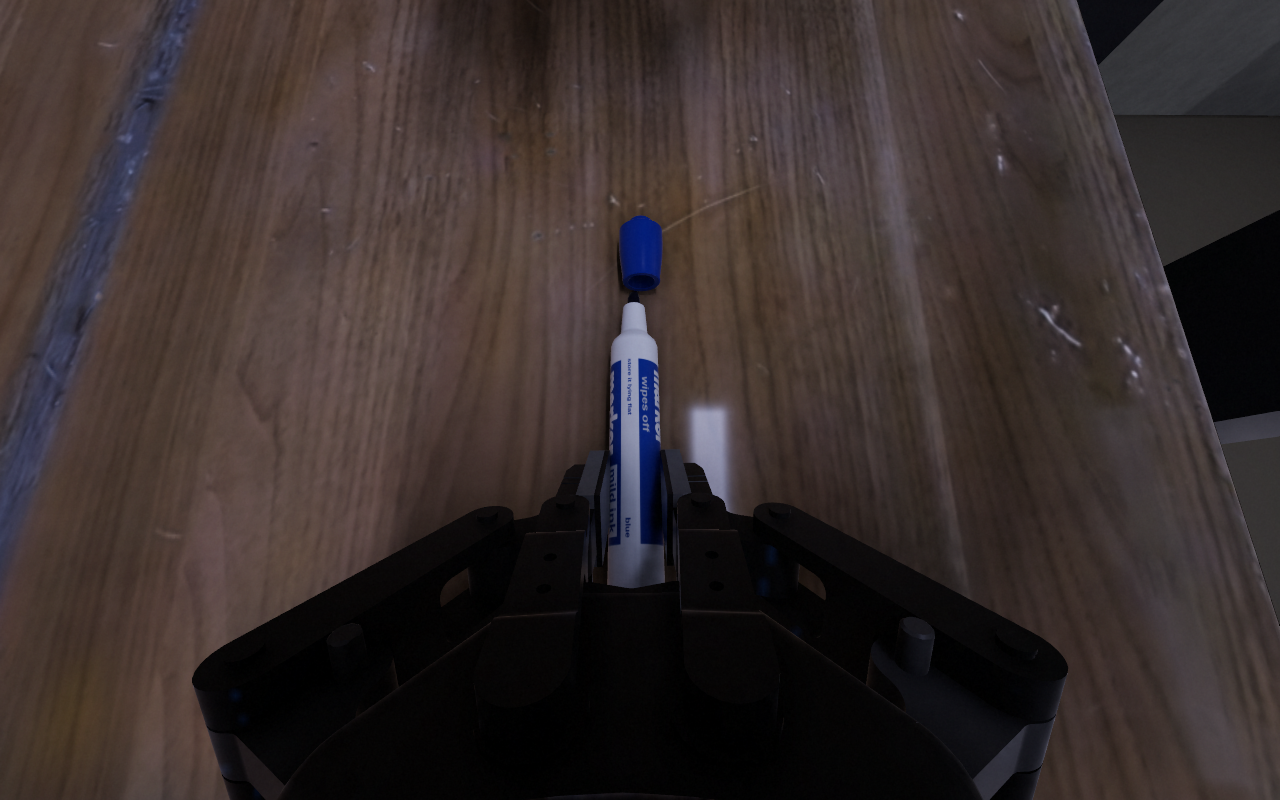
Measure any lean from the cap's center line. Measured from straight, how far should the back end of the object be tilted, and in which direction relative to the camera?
7°, away from the camera
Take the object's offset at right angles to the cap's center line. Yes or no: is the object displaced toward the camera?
No
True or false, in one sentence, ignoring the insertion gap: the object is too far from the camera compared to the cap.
True, it is too far from the camera.
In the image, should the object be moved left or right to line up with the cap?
Right
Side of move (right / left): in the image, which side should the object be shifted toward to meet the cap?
Right
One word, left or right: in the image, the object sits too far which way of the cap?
left
